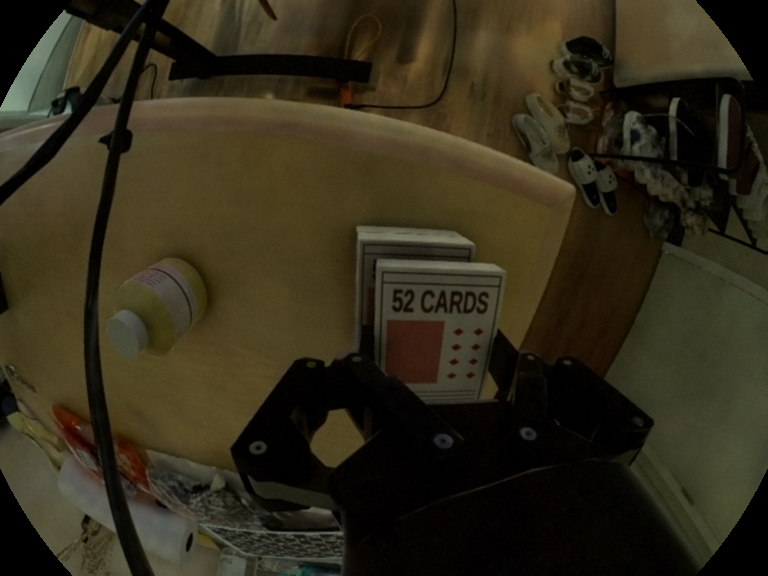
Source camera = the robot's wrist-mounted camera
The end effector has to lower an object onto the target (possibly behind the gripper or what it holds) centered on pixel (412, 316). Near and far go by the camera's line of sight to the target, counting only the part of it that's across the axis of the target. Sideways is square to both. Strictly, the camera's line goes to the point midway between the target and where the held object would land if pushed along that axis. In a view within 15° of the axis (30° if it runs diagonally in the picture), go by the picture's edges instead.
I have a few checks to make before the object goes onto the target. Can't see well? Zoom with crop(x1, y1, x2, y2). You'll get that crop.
crop(290, 240, 550, 500)
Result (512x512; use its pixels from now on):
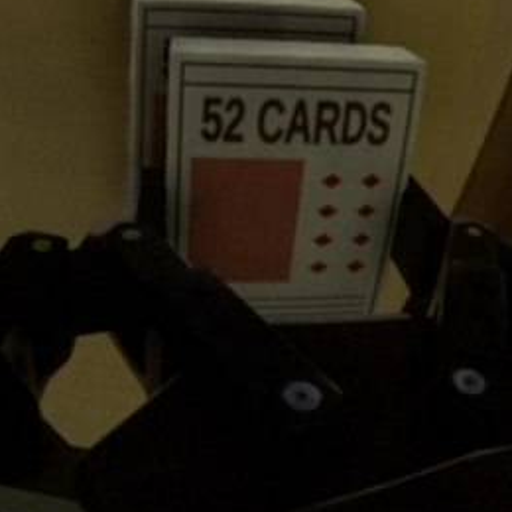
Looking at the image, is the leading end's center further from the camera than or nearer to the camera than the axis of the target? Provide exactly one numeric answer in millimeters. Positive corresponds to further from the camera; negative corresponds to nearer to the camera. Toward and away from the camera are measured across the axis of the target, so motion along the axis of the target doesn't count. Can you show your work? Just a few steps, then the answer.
Leading end at (277, 191), target at (240, 150)
Gap along the axis ≈ 8.7 mm
Pushed straight on, it lands at (271, 176)
Its miss has a component of 35.6 px further from the camera
Scale that way ≈ 2.8 px/mm
Offset = 35.6 / 2.8 = 12.7 mm
So: +12.7
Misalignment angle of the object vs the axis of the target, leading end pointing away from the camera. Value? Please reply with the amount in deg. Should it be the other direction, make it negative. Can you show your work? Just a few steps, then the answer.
Leading end at (277, 191)
10 mm back along its center line: (282, 207)
If it were straight, that would be at (285, 210)
The difference has a component of 3.5 px nearer to the camera
At about 2.84 px/mm, that's 3.5 / 2.84 = 1.2 mm
Its back end leans asin(1.2 / 10) = 7° that way, so its leading end points further from the camera
So: +7
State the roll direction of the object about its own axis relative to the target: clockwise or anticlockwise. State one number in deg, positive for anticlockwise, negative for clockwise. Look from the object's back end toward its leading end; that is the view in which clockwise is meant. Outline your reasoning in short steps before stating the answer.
Across its leading end, its midline runs from (166, 189) to (381, 191)
Matched to the target, that would run from (166, 187) to (380, 193)
So it's rolled about 1° anticlockwise
So: +1
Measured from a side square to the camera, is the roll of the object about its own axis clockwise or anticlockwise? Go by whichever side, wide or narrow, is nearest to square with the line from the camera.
Clockwise
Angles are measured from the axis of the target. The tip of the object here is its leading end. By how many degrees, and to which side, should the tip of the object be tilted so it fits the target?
2° to the left
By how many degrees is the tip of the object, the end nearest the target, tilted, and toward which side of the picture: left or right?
2° to the right
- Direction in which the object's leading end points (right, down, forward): [-0.01, -0.29, 0.96]
